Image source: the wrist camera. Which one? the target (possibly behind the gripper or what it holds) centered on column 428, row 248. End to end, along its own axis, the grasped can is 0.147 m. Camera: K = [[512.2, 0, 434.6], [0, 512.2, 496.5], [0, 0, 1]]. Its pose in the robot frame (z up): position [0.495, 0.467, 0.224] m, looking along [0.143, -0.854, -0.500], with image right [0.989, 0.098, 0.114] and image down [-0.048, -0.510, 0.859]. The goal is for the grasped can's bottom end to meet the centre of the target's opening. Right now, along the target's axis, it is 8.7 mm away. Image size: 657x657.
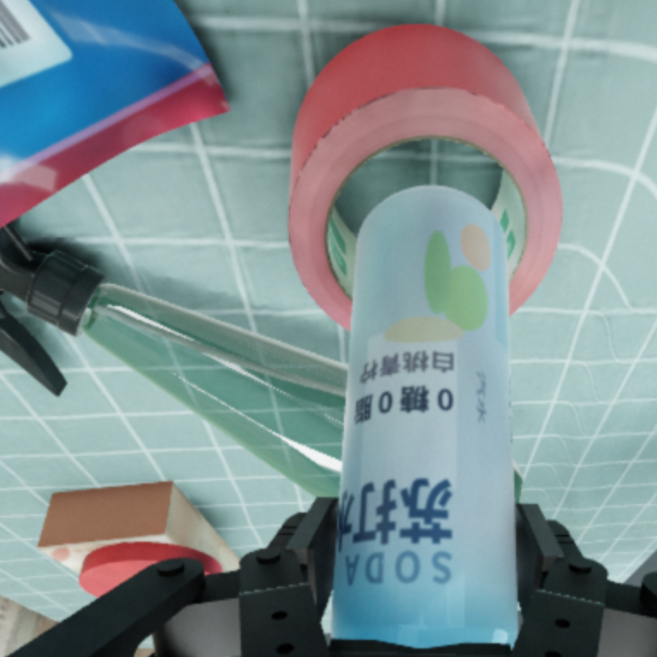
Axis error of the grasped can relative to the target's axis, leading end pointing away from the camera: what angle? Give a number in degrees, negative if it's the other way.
-13

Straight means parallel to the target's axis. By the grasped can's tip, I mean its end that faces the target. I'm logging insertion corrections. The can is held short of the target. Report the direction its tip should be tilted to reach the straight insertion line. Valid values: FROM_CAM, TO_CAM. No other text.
FROM_CAM

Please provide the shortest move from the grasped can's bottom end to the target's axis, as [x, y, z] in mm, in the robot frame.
[0.3, -10.3, 0.0]

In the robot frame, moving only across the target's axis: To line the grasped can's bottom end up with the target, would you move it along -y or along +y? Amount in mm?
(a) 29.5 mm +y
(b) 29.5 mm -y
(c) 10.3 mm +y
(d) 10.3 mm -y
d

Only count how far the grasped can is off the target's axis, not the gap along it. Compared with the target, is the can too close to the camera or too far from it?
Too close

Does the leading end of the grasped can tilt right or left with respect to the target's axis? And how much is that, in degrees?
9 degrees right

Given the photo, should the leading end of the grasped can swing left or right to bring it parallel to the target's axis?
Left

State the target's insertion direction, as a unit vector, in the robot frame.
[0.00, 0.00, -1.00]

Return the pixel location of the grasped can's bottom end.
[432, 236]

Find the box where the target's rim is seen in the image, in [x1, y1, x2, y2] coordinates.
[328, 140, 525, 325]

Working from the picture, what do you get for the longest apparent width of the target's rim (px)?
200

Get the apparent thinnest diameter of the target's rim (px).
183

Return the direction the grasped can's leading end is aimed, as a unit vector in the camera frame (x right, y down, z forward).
[0.02, -0.96, 0.28]

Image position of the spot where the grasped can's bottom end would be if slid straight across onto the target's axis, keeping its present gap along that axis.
[430, 262]

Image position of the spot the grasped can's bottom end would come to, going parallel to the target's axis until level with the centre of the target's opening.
[429, 221]

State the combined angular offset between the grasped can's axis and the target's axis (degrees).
16
